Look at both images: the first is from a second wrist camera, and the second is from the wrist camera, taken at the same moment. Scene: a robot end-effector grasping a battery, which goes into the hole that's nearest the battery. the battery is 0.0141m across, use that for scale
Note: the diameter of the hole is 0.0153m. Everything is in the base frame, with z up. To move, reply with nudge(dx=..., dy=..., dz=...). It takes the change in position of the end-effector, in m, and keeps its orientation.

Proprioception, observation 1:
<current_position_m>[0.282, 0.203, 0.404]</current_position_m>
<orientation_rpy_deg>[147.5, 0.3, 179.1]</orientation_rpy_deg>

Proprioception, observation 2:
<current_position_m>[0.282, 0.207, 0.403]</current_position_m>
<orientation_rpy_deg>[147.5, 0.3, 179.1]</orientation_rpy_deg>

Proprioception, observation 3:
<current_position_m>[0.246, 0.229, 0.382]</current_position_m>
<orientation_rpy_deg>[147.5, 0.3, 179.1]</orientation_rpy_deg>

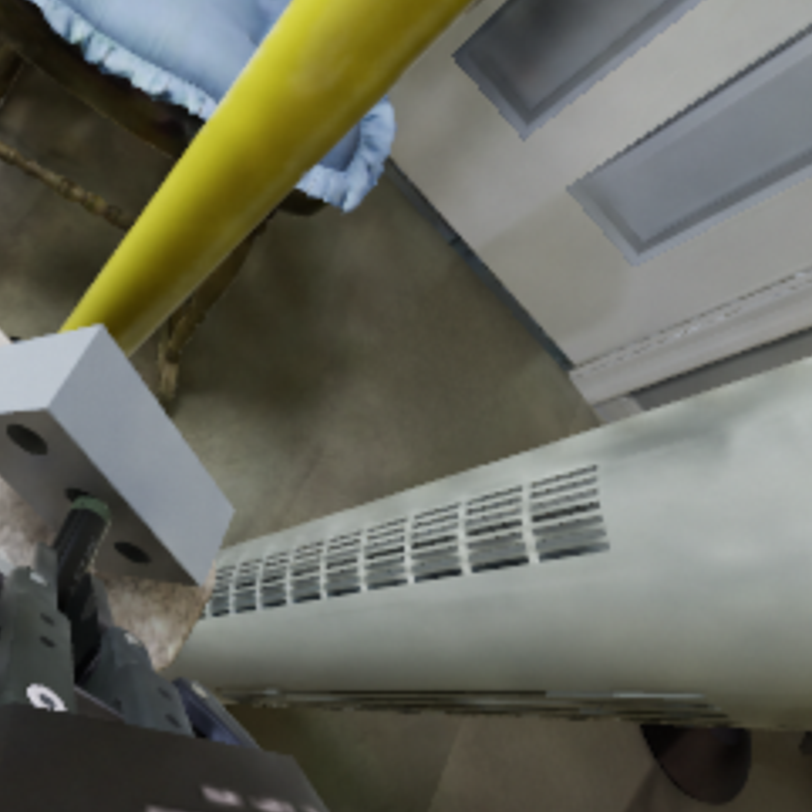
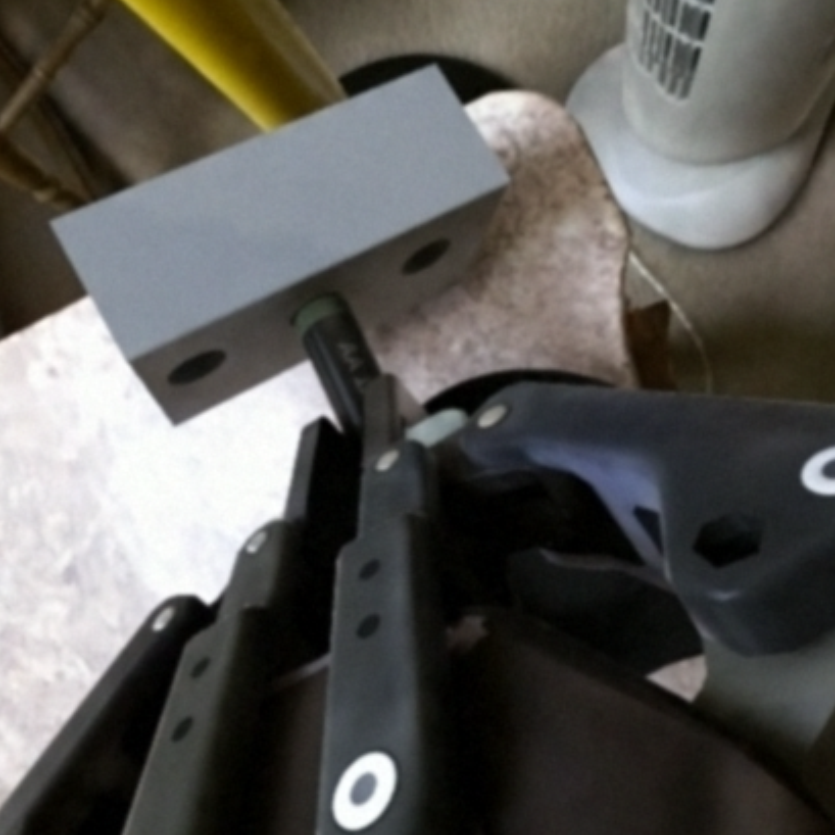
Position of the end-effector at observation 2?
[0.282, 0.207, 0.403]
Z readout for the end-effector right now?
0.382
